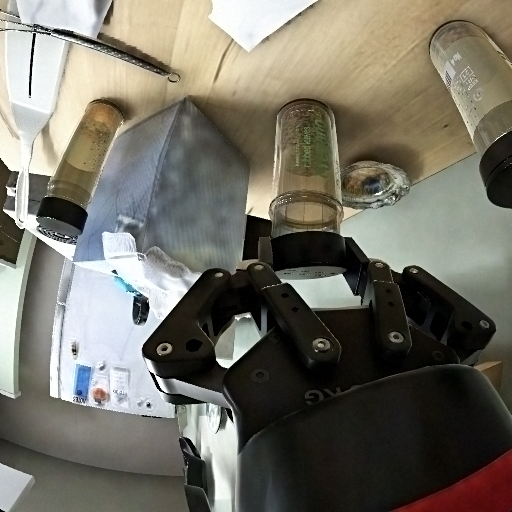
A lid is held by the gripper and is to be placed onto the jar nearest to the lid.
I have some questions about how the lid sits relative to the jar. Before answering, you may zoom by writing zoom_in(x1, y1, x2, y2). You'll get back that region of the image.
zoom_in(220, 180, 370, 330)
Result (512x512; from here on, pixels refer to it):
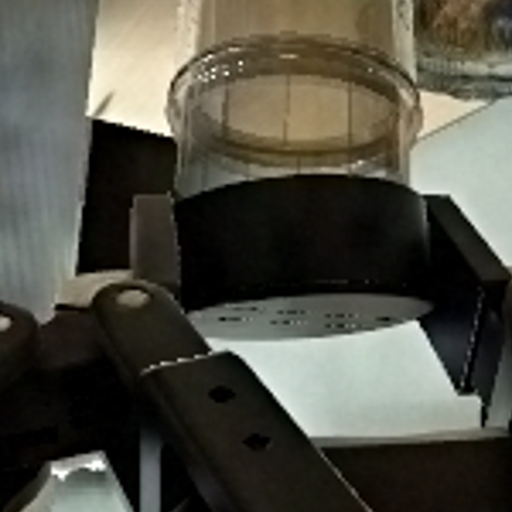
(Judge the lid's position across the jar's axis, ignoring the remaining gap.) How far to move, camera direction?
4.0 mm toward the camera.
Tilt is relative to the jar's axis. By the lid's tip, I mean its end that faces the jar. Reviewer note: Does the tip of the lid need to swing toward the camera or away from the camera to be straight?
The tip needs to swing 2.7° away from the camera.
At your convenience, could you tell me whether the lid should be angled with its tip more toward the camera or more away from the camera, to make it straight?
Away
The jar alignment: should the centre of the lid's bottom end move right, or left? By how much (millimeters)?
Left, 0.3 mm
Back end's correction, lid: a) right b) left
b
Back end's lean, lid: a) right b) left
a
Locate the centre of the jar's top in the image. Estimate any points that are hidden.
(292, 191)
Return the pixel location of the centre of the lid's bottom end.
(292, 216)
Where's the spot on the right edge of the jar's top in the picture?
(409, 196)
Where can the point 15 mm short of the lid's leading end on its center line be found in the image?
(298, 295)
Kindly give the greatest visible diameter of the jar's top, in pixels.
234 px
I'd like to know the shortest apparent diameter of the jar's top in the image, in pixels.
82 px
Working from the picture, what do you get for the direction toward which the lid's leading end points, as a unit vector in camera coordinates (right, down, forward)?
[-0.02, -0.97, 0.24]
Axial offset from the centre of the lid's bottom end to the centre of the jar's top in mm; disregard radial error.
3.4 mm
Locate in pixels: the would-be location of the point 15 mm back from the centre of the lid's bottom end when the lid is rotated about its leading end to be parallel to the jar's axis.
(289, 294)
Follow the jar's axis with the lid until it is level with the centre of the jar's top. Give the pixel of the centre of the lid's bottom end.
(293, 199)
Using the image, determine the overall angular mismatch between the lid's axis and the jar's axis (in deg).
6.9°
